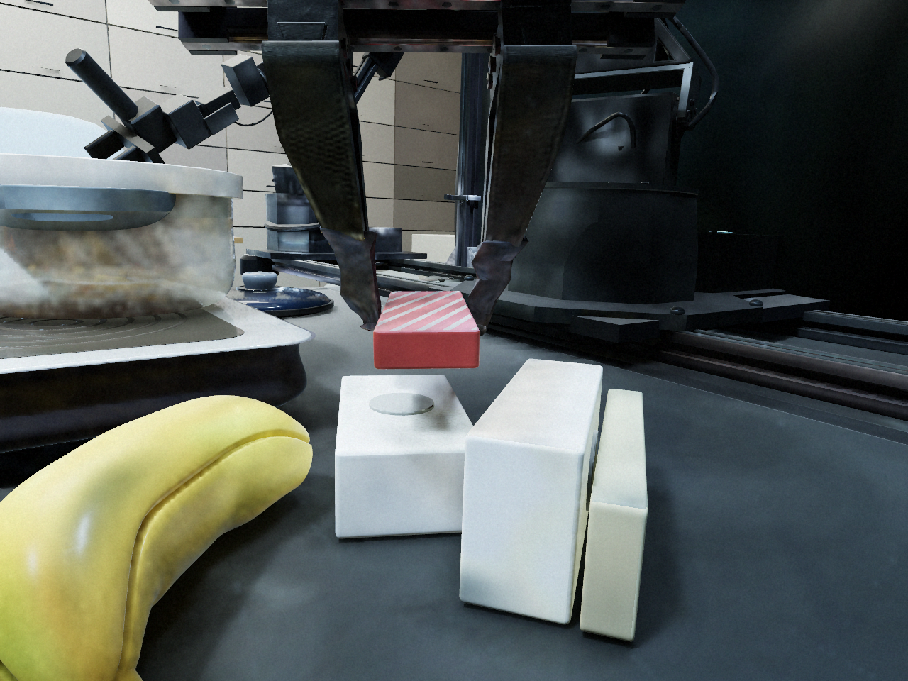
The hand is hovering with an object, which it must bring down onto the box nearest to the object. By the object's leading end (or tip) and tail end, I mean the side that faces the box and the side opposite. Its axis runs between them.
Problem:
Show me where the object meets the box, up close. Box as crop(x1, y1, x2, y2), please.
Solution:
crop(280, 260, 480, 460)
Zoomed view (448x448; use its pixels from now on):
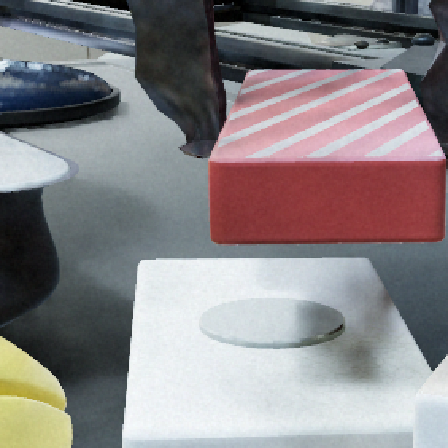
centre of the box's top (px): [274, 318]
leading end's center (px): [327, 173]
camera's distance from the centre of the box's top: 17.3 cm
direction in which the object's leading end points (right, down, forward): [0.00, 0.98, 0.20]
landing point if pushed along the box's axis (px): [324, 302]
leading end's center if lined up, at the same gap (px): [276, 183]
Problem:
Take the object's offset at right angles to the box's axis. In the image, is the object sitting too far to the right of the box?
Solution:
Yes
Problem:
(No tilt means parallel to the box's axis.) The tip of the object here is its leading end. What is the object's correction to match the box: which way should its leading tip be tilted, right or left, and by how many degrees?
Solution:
Left, 2 degrees
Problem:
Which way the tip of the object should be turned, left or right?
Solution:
It should be turned to the left.
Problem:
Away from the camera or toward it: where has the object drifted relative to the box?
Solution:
Away from it
